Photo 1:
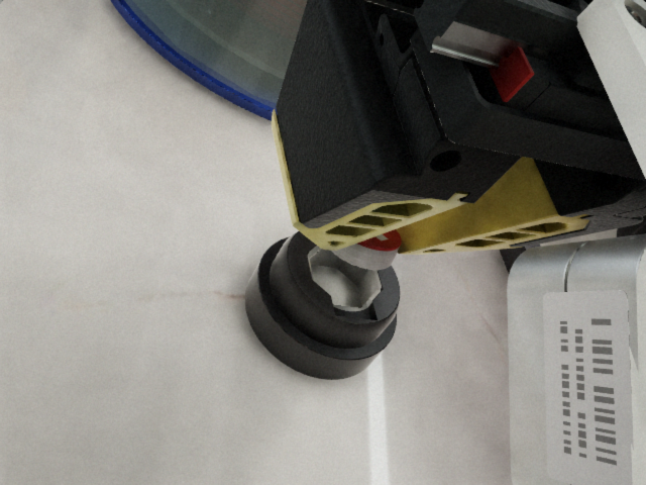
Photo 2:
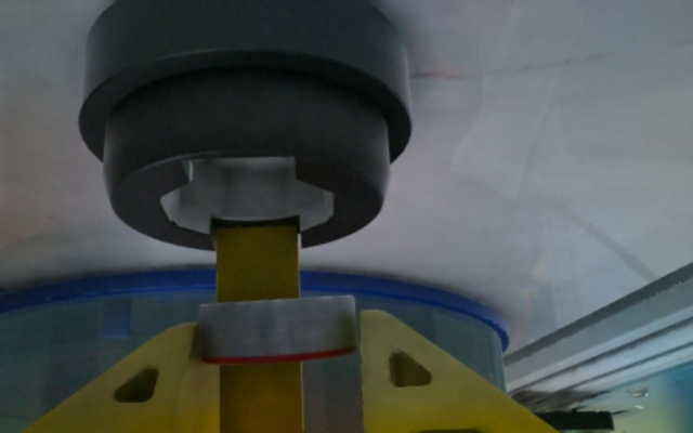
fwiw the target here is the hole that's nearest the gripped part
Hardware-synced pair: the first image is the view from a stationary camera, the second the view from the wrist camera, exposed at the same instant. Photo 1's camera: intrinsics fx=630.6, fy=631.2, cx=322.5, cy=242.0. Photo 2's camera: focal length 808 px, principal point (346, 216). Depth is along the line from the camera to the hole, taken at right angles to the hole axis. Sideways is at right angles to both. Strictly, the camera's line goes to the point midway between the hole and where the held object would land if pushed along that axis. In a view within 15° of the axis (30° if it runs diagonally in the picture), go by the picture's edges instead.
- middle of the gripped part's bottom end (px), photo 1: (358, 249)
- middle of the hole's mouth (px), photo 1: (346, 275)
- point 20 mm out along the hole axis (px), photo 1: (375, 236)
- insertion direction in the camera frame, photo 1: [-0.41, 0.64, 0.65]
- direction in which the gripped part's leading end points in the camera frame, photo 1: [-0.33, 0.83, 0.46]
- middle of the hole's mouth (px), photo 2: (248, 205)
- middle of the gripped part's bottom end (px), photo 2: (276, 299)
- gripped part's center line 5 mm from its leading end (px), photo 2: (278, 335)
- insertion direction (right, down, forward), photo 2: [-0.04, -0.93, 0.37]
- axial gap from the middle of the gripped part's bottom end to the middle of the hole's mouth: 1.57 cm
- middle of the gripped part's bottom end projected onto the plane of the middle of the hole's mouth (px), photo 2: (275, 198)
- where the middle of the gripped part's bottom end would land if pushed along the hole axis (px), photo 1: (336, 280)
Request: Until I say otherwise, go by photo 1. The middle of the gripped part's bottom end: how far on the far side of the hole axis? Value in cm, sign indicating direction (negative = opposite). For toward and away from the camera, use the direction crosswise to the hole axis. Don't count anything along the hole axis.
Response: -0.46
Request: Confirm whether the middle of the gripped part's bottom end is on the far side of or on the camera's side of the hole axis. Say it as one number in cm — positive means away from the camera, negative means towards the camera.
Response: -0.46
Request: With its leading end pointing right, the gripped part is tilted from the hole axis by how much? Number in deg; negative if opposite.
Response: 11
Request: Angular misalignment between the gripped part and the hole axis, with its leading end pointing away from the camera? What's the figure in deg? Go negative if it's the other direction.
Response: -12
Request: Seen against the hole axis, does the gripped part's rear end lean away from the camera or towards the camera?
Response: away
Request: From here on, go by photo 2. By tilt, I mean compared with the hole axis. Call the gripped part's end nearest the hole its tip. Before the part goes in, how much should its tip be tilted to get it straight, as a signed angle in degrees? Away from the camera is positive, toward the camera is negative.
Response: +16°
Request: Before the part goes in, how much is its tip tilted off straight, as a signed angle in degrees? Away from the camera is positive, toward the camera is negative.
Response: -16°
